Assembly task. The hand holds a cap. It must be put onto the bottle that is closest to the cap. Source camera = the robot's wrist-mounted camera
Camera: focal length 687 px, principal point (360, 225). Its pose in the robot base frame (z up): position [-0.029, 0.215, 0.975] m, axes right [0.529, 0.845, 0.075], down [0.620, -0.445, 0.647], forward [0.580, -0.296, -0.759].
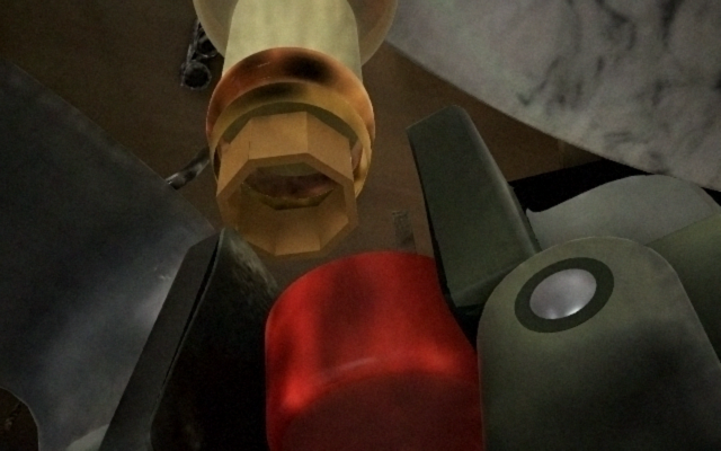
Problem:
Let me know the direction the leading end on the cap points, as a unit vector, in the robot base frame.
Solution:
[-0.04, -0.01, -1.00]
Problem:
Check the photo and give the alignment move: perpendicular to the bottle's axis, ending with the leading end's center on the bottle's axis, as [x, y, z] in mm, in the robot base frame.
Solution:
[-4.2, -9.0, 0.0]
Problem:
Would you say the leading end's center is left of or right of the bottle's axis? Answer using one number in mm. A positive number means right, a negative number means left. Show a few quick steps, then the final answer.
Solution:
Leading end at (377, 330), bottle at (289, 211)
Gap along the axis ≈ 23.0 mm
Pushed straight on, it lands at (361, 201)
Its miss has a component of 72.7 px right
Scale that way ≈ 7.38 px/mm
Offset = 72.7 / 7.38 = 9.9 mm
Answer: 9.9
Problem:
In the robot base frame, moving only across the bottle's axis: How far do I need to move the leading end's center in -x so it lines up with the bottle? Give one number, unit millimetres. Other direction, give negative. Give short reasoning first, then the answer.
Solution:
Move right ≈ -9.8 mm, along [0.52, 0.85, 0.00]
Move away from the camera ≈ 1.1 mm, along [0.85, -0.52, 0.00]
x: -9.8 × 0.52 + 1.1 × 0.85 = -4.2 mm
Answer: 4.2
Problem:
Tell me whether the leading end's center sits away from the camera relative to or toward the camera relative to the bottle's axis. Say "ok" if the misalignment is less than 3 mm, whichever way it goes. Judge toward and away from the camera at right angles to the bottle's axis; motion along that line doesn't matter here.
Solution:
ok
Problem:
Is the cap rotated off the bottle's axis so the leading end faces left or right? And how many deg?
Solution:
left, 2 degrees
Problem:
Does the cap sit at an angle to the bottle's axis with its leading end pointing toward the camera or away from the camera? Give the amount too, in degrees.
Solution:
toward, 1 degree
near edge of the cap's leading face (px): (378, 249)
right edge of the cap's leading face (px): (487, 320)
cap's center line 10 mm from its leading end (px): (389, 408)
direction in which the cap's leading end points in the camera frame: [-0.11, -0.66, 0.74]
